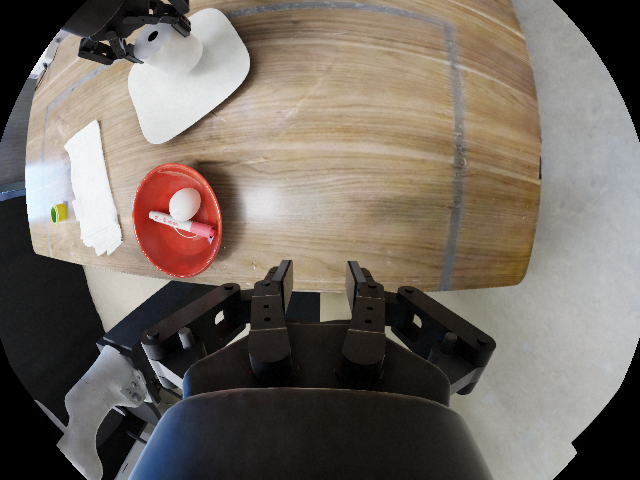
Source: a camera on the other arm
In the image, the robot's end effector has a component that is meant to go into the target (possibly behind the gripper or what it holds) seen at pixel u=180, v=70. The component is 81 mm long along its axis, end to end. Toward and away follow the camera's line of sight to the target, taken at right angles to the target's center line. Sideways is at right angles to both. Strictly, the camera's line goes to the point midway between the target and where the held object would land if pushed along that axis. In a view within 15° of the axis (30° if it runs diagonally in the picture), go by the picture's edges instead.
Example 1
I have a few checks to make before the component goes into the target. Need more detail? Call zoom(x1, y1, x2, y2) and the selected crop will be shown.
zoom(80, 0, 330, 250)
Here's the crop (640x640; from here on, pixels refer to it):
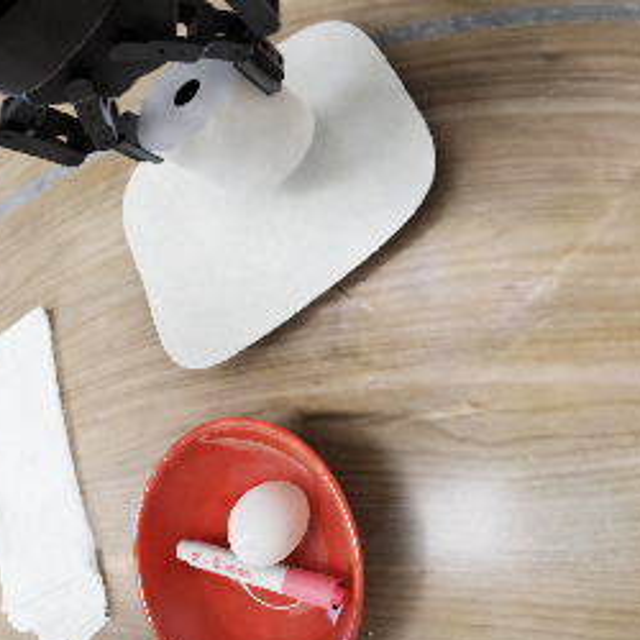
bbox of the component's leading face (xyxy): [218, 99, 314, 197]
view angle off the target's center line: 44 degrees
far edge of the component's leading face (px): [236, 127]
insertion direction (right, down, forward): [0.01, -0.26, 0.97]
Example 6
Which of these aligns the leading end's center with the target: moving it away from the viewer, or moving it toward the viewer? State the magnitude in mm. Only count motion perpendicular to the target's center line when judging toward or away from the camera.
Hard to tell from this view: probably between 7.0 mm toward and 4.0 mm away. I'd look again from closer, or from another side.
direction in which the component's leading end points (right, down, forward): [0.01, -0.29, 0.96]
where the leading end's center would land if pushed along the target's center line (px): [279, 158]
